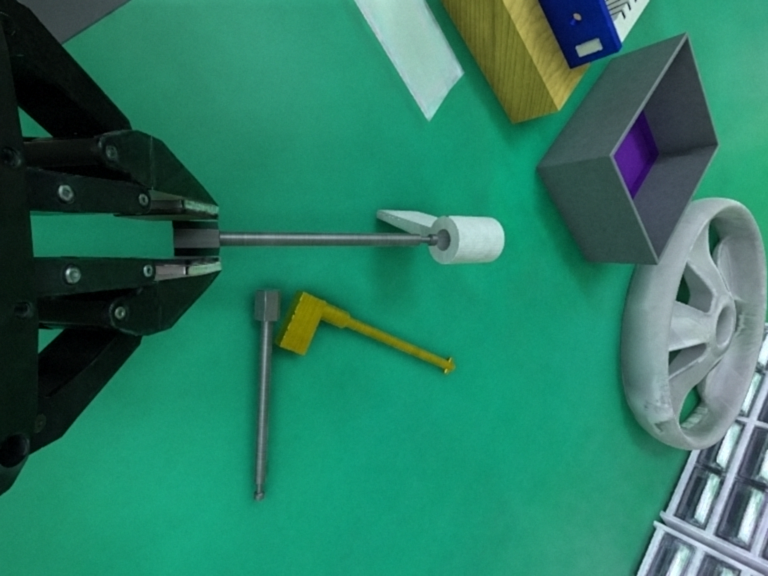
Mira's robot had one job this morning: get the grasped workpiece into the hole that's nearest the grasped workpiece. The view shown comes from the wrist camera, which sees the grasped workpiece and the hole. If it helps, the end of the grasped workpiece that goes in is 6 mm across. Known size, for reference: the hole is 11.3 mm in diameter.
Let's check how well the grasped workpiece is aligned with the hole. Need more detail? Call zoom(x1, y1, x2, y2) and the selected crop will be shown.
zoom(370, 180, 480, 290)
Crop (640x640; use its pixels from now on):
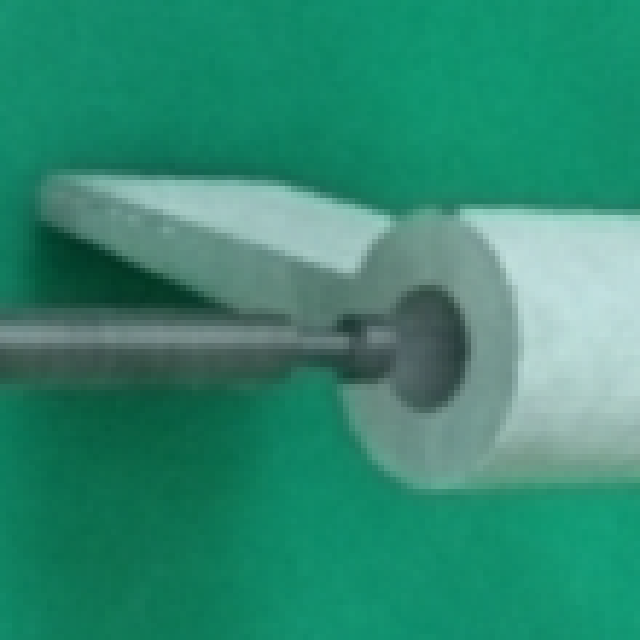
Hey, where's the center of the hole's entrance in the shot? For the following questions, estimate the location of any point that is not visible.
[425, 349]
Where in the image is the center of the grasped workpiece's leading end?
[382, 349]
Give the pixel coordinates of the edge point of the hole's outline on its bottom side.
[424, 414]
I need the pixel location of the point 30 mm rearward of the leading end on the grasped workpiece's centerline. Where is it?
[68, 347]
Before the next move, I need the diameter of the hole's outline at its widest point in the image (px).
130 px
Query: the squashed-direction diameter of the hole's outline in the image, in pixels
85 px
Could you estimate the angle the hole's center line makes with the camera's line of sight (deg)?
48°
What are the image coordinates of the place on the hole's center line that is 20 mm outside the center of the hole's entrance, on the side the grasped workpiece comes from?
[243, 349]
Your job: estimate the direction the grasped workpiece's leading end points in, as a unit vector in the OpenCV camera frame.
[0.89, -0.05, 0.45]
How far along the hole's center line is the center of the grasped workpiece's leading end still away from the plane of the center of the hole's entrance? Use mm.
6.3 mm
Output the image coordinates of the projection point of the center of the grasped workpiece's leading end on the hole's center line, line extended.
[369, 349]
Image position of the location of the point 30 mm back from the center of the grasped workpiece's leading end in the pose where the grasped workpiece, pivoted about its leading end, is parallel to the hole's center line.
[92, 349]
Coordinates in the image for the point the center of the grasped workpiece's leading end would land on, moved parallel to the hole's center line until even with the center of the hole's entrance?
[438, 349]
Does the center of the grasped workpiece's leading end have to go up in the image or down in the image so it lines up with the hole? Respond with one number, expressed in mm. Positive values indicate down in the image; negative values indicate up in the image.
0.0
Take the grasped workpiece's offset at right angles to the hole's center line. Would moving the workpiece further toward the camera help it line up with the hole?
No
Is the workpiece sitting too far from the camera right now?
No
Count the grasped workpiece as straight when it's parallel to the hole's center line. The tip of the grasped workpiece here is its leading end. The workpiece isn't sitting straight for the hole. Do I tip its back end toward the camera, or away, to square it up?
Toward
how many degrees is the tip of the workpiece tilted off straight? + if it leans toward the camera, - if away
+7°
